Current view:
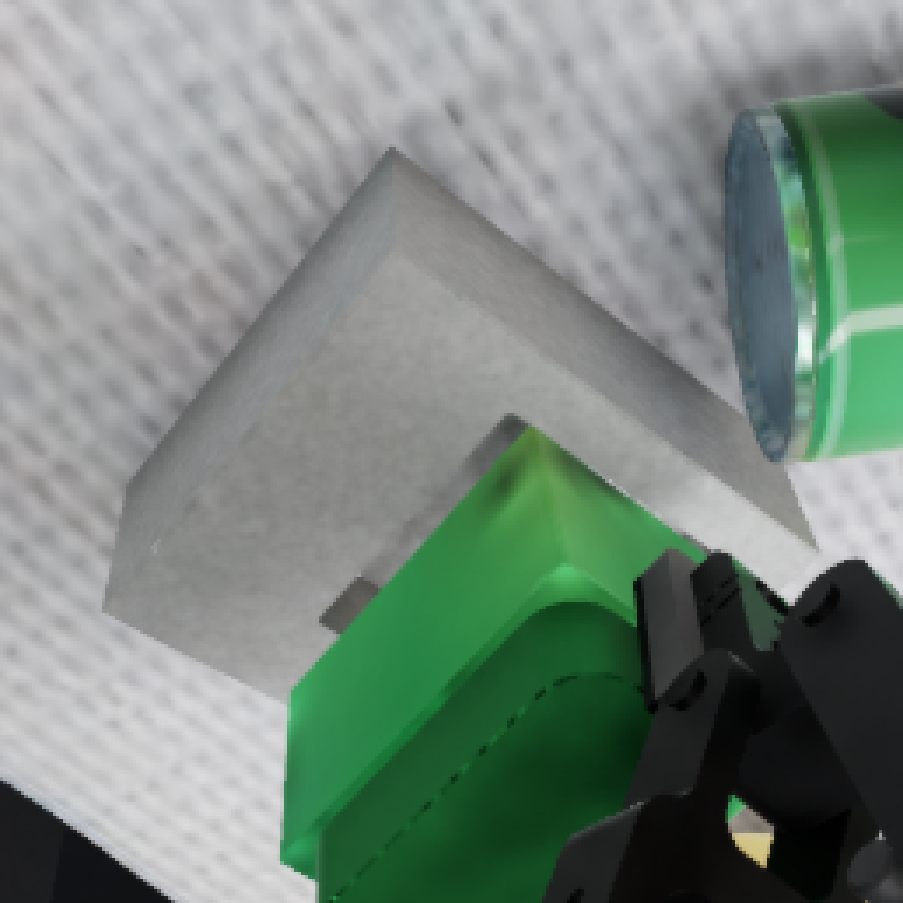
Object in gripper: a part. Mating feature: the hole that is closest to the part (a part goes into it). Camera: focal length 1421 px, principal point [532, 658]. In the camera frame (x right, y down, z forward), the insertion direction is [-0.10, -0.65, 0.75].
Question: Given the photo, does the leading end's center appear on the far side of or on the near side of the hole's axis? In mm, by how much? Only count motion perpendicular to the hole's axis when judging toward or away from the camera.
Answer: 29.2 mm to the near side
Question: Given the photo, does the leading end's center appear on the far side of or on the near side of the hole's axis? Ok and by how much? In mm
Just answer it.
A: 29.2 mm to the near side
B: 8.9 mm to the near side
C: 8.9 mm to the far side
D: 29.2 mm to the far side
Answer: A
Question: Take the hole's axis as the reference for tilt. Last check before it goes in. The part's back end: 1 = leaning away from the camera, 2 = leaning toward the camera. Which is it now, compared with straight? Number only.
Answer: 2
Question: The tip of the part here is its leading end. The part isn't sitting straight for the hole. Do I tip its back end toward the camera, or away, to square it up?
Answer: Away
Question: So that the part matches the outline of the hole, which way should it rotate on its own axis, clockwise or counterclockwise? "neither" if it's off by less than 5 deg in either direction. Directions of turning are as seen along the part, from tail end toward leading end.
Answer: neither
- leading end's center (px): [549, 663]
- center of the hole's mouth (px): [528, 595]
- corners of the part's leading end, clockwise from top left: [531, 423], [808, 632], [564, 857], [286, 695]
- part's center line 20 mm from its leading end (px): [564, 737]
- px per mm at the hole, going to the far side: 3.7
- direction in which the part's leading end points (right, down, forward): [-0.11, -0.57, 0.82]
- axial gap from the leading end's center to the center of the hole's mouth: 55.3 mm
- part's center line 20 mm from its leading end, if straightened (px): [563, 747]
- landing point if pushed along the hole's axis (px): [519, 478]
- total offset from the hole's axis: 29.3 mm
